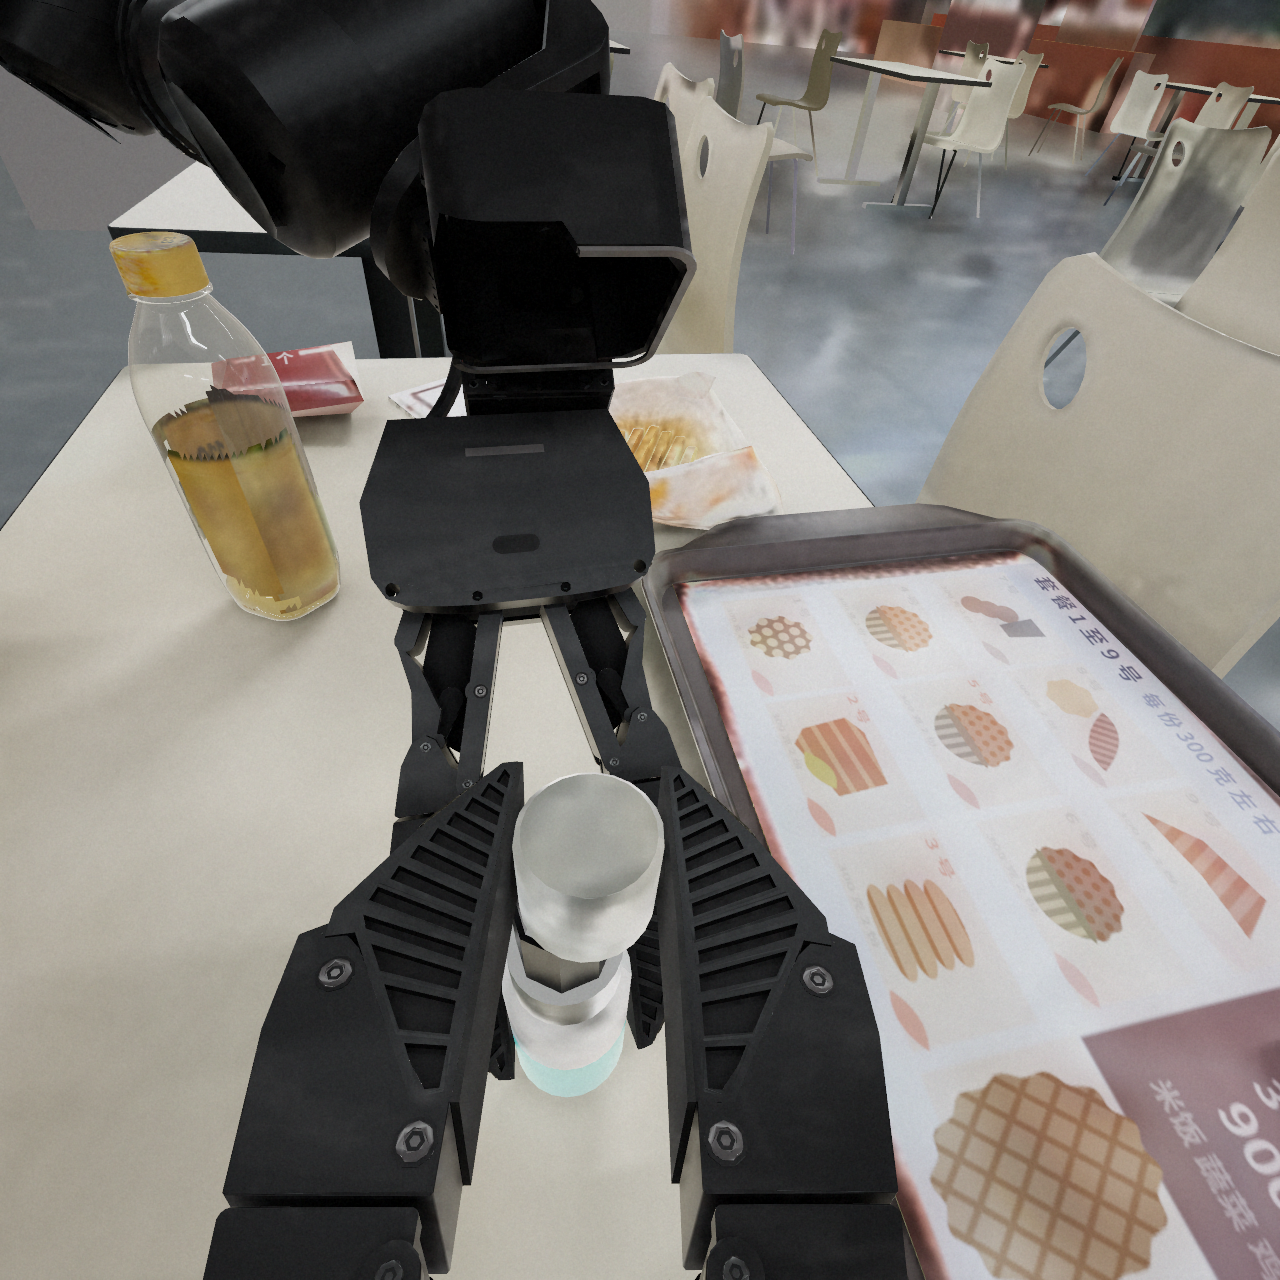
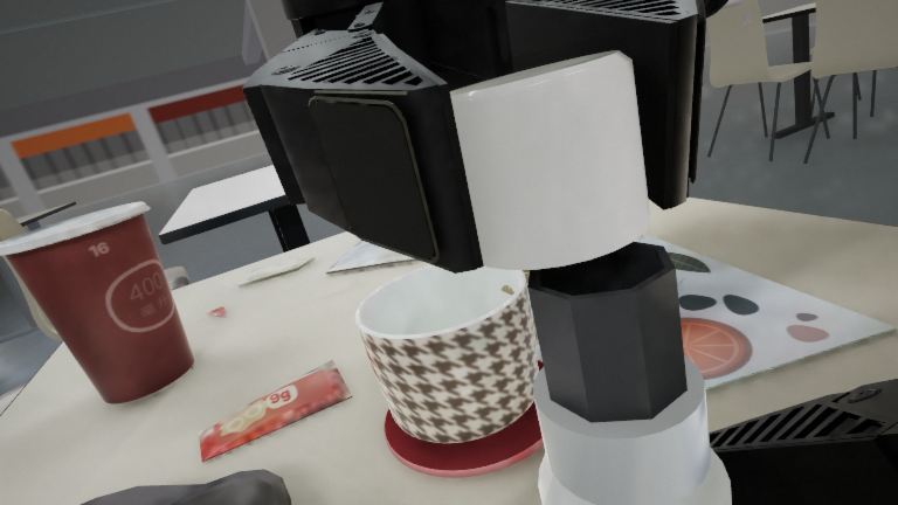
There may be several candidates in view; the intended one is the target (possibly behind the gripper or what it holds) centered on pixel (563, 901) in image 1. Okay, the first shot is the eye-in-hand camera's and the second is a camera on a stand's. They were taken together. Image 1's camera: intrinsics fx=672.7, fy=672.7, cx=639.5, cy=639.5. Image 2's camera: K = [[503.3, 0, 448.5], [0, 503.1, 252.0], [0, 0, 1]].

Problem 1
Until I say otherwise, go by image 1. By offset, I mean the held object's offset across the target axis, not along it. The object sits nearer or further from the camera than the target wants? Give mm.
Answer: Nearer, 2.0 mm.
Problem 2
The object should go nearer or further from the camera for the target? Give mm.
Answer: Further, 2.0 mm.
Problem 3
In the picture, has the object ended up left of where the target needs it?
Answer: No
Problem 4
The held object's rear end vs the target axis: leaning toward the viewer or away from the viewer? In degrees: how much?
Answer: 1° away
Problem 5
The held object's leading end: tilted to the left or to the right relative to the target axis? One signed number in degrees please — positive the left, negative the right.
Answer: 1
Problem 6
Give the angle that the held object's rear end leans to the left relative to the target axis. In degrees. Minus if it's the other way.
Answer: -1
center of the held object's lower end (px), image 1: [587, 892]
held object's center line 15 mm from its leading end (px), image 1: [588, 858]
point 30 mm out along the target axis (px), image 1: [559, 834]
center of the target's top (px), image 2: [596, 266]
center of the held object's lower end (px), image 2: [554, 230]
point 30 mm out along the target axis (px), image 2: [569, 87]
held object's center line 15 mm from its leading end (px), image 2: [537, 143]
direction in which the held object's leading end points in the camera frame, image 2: [0.24, 0.91, 0.33]
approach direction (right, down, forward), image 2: [0.23, 0.92, 0.32]
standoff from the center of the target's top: 7.8 mm
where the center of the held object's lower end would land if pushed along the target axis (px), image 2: [561, 272]
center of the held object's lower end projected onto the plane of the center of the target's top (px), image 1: [587, 907]
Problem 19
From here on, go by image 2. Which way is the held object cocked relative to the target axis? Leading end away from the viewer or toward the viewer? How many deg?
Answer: 1° away
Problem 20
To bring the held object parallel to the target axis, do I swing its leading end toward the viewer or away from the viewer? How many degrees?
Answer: 1° toward
